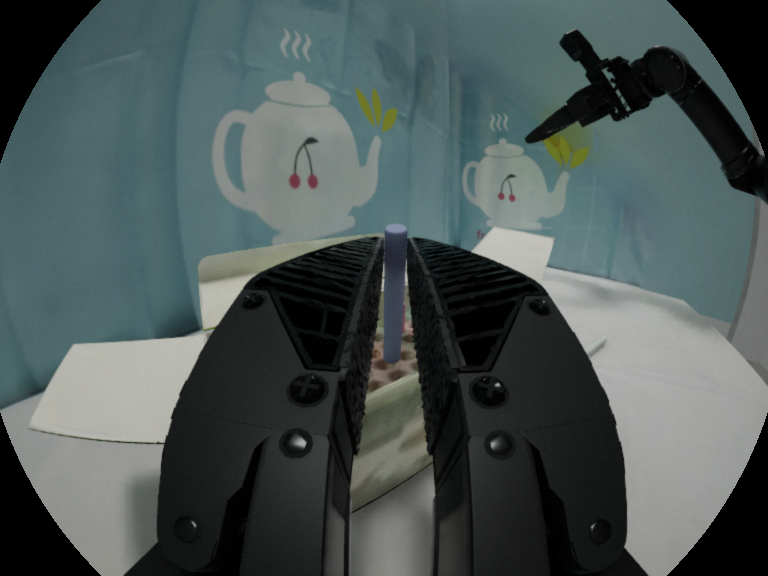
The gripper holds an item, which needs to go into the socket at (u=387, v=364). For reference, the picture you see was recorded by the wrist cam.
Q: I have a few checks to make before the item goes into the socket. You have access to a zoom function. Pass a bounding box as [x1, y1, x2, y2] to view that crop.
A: [360, 290, 460, 390]
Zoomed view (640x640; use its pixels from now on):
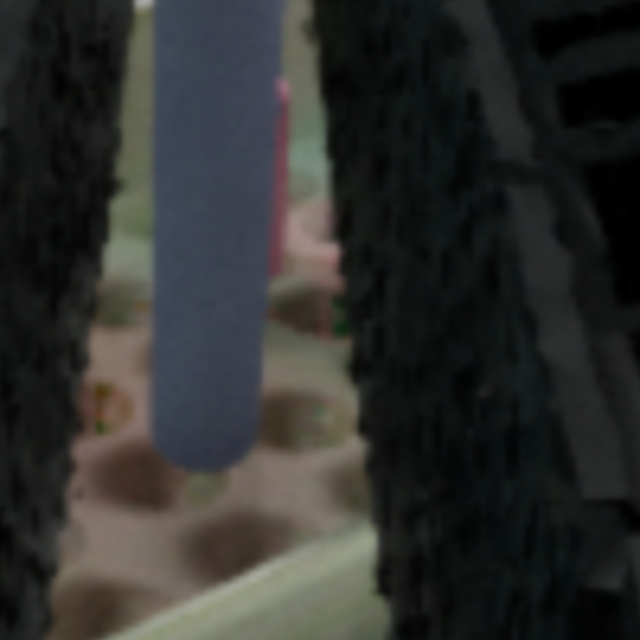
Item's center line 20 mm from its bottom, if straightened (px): (210, 202)
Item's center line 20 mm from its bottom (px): (210, 258)

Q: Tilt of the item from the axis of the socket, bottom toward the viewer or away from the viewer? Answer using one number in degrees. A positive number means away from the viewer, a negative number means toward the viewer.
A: 20
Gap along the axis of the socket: 2 mm
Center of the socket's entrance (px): (174, 478)
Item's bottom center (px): (204, 429)
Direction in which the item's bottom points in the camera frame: [0.00, 0.78, 0.62]
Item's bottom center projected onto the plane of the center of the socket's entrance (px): (203, 452)

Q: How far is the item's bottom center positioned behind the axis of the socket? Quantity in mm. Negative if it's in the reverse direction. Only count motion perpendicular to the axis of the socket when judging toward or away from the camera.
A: 4
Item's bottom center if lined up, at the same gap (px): (174, 455)
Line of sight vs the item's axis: 37°
